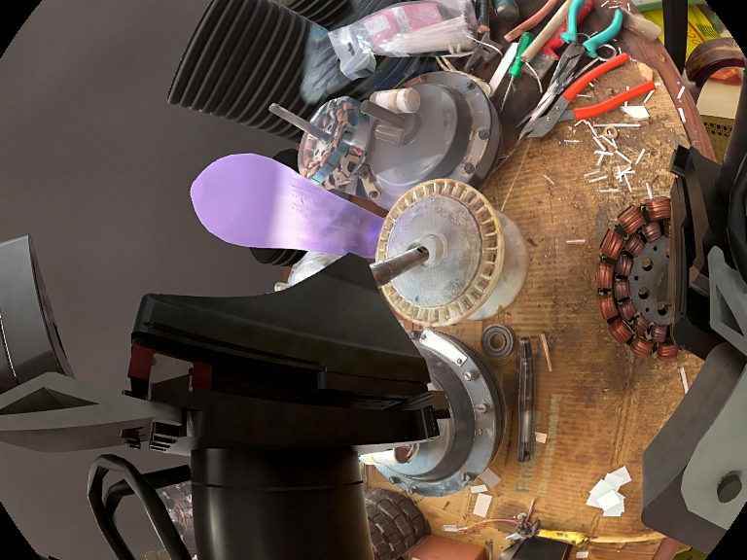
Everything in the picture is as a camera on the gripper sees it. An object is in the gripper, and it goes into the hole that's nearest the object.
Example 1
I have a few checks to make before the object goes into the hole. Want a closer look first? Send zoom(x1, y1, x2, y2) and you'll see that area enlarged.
zoom(370, 200, 470, 300)
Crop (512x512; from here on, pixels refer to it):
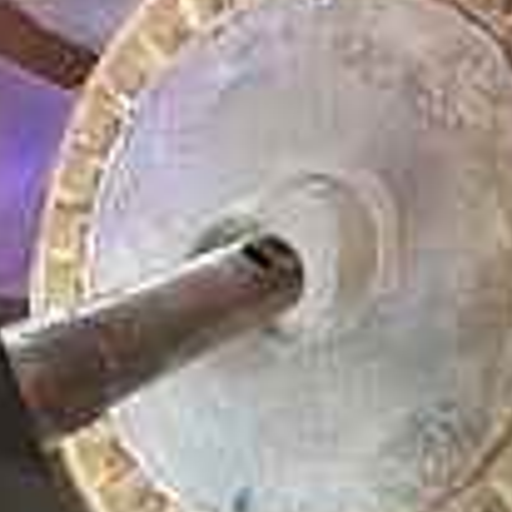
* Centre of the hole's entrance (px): x=307, y=256
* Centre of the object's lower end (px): x=266, y=274
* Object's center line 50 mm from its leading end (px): x=128, y=339
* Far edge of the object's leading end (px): x=227, y=268
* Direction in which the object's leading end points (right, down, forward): [0.51, -0.25, 0.82]
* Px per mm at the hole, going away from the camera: 5.0
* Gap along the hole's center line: 3.6 mm
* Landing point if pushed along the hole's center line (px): x=279, y=277
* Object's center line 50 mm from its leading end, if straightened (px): x=58, y=226
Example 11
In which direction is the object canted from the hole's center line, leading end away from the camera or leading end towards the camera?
Away
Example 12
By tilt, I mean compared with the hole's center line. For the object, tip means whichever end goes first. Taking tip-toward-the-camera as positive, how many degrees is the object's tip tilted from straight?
-17 degrees
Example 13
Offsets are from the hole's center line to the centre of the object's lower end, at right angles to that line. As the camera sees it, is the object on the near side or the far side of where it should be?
the far side
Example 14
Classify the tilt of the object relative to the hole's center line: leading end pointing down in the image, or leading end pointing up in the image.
Up
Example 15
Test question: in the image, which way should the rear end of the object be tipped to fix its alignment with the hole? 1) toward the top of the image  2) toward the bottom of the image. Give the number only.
1
